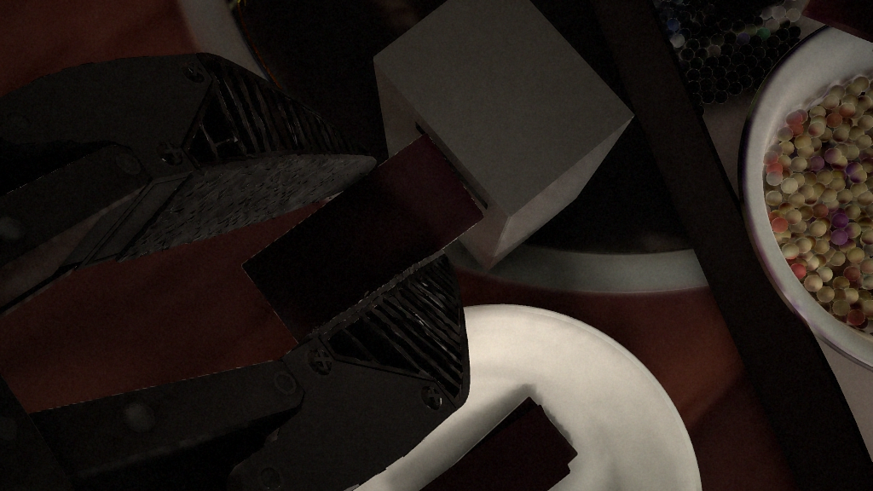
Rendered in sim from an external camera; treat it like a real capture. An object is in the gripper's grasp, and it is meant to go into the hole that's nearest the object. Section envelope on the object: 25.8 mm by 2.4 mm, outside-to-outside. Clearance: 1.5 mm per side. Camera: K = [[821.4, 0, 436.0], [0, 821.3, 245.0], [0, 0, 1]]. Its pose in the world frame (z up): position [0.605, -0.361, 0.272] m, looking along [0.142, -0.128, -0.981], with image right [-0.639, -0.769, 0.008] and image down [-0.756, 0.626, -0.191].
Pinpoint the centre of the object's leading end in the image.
[455, 174]

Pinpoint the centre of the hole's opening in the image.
[451, 165]

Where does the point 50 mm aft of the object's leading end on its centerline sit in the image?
[291, 294]

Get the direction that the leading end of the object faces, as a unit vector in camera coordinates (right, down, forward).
[0.79, -0.58, 0.20]

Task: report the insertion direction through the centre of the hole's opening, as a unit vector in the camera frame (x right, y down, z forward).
[0.77, -0.63, 0.13]

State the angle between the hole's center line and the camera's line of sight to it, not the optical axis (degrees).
78 degrees

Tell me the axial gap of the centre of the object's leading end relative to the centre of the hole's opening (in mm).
1.7 mm

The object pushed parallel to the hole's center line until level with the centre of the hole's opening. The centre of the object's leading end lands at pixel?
[460, 170]

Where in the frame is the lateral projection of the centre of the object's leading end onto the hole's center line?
[446, 169]

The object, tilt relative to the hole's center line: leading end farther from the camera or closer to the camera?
Farther

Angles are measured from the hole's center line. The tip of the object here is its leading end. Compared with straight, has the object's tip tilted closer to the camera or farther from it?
Farther from the camera.

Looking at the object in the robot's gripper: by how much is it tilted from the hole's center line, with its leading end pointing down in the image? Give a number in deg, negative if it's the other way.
3

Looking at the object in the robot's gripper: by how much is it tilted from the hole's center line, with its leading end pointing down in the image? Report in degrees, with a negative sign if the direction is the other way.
3

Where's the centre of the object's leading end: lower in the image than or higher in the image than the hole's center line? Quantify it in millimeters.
Lower, 2.6 mm

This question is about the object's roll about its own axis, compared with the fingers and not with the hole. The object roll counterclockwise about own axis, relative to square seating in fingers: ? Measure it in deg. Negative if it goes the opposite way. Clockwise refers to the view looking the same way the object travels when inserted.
-11

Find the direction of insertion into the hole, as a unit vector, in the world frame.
[0.00, -1.00, 0.00]

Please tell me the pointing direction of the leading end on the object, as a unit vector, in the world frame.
[-0.03, -1.00, -0.08]

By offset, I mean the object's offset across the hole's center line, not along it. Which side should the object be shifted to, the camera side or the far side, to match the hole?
The far side, 5.4 mm.

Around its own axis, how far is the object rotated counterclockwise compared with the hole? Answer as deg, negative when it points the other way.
-14

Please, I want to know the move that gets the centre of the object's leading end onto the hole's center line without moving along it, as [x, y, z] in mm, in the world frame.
[3.6, 0.0, -4.8]
